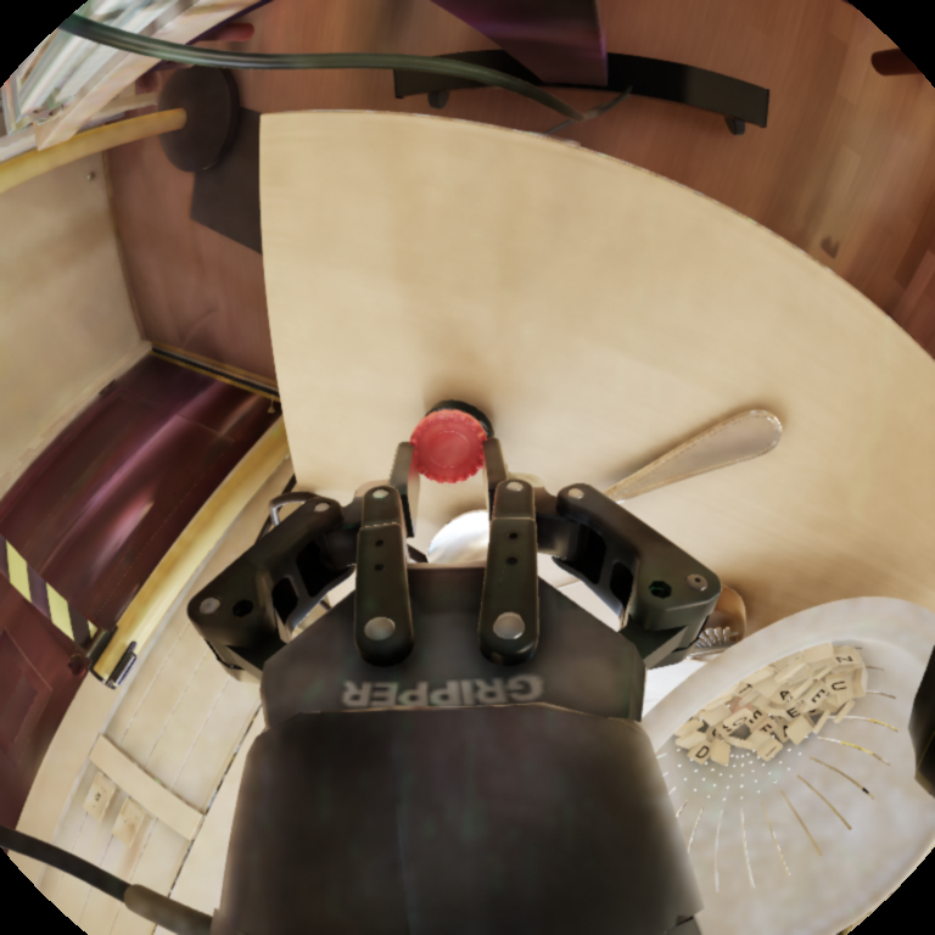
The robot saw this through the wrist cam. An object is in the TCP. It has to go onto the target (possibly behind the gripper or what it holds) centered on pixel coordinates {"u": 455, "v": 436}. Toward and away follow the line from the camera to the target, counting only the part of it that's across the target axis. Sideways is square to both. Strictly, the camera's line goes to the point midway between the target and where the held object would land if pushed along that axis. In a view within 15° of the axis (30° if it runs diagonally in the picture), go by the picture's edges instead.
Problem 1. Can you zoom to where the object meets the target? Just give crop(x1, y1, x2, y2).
crop(380, 370, 510, 500)
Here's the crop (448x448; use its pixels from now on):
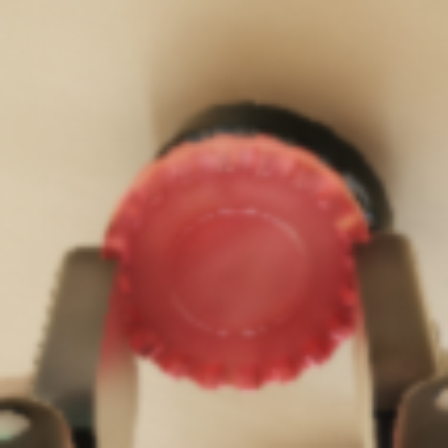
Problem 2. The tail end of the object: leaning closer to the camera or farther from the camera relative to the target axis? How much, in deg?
23° closer
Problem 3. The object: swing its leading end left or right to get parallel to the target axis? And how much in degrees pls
13° right
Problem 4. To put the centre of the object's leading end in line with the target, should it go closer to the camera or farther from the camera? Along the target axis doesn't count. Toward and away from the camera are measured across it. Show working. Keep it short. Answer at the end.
Leading end at (236, 256), target at (259, 230)
Gap along the axis ≈ 9.3 mm
Pushed straight on, it lands at (262, 208)
Its miss has a component of 20.3 px closer to the camera
Scale that way ≈ 5.7 px/mm
Offset = 20.3 / 5.7 = 3.6 mm
Answer: farther
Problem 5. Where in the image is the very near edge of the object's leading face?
(283, 139)
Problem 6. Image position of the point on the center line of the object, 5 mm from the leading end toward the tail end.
(237, 276)
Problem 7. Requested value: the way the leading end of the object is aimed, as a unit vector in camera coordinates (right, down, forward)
[-0.06, -0.50, 0.87]
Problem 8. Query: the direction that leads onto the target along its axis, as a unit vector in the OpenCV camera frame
[0.31, -0.68, 0.66]
